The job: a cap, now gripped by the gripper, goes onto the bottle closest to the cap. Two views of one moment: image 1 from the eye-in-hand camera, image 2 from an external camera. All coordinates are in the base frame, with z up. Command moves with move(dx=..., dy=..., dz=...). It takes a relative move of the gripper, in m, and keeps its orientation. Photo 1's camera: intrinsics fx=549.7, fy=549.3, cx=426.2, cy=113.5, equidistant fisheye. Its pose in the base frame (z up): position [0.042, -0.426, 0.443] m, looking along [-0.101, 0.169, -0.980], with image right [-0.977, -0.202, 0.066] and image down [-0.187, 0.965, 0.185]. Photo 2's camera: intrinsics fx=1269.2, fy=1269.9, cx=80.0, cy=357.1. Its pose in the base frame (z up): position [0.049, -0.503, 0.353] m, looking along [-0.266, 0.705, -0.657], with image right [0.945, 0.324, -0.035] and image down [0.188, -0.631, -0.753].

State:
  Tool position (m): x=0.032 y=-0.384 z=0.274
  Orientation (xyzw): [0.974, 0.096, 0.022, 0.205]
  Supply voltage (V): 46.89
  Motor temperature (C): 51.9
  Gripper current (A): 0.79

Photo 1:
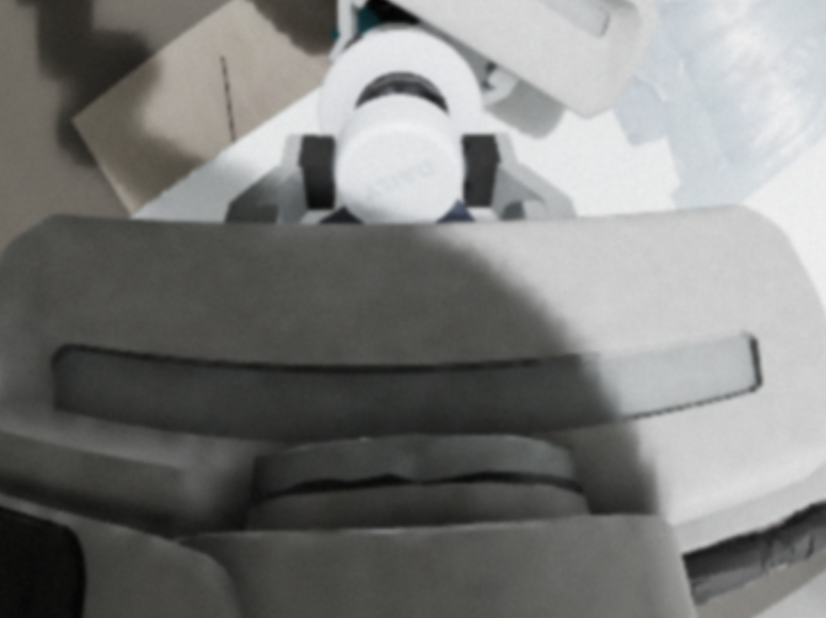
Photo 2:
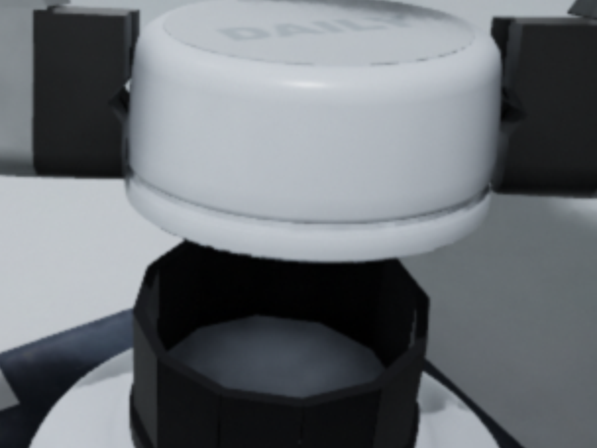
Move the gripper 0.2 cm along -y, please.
move(dx=0.000, dy=-0.002, dz=0.000)
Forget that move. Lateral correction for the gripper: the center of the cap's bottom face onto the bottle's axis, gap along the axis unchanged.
move(dx=-0.001, dy=-0.005, dz=0.000)
